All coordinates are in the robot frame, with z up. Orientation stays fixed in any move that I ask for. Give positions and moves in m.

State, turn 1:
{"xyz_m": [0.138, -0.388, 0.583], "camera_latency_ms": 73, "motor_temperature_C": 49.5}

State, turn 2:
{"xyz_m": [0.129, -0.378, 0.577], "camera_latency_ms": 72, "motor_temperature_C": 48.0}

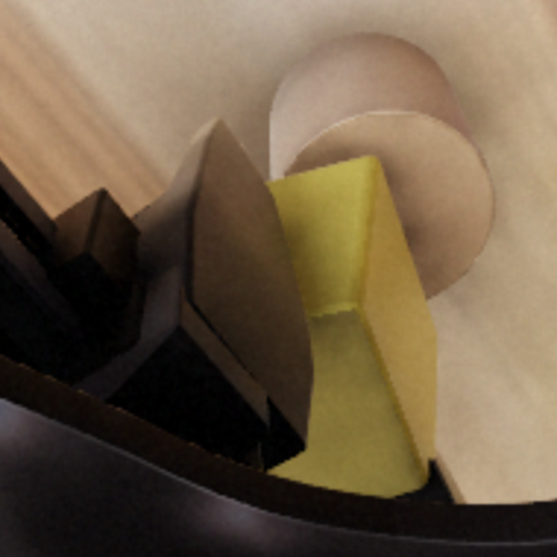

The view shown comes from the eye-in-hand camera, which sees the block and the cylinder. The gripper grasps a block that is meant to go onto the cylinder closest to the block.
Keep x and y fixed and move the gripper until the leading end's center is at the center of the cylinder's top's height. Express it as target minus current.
[0.000, 0.000, -0.006]
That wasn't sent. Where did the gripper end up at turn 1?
[0.138, -0.388, 0.583]
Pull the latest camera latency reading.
72 ms
